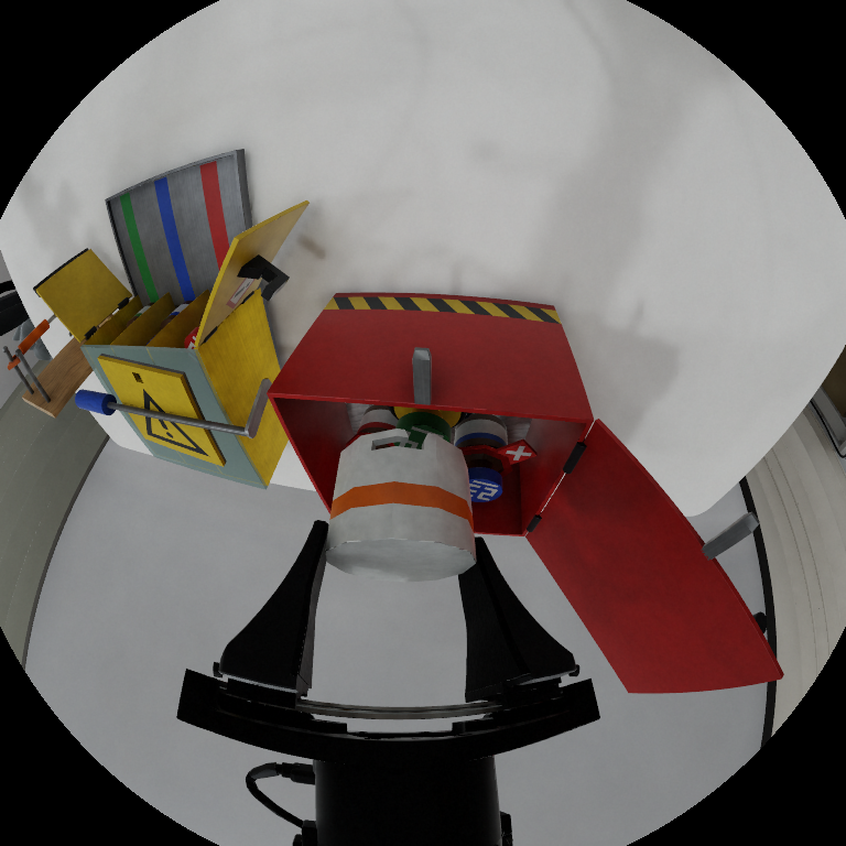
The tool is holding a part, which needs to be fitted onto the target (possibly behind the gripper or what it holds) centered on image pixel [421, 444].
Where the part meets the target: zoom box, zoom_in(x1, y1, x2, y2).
zoom_in(240, 350, 500, 610)
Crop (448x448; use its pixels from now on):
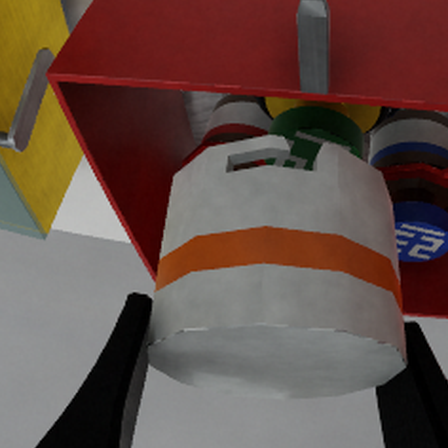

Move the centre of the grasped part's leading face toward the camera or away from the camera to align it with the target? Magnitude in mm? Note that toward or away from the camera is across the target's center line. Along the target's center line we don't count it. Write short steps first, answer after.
Leading end at (280, 206), target at (312, 161)
Gap along the axis ≈ 26.0 mm
Pushed straight on, it lands at (294, 137)
Its miss has a component of 20.3 px toward the camera
Scale that way ≈ 1.92 px/mm
Offset = 20.3 / 1.92 = 10.6 mm
Answer: Away, 10.6 mm
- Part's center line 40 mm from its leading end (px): (276, 339)
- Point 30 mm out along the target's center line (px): (299, 240)
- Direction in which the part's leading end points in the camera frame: [-0.01, -0.75, 0.66]
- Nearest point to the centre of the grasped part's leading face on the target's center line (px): (301, 229)
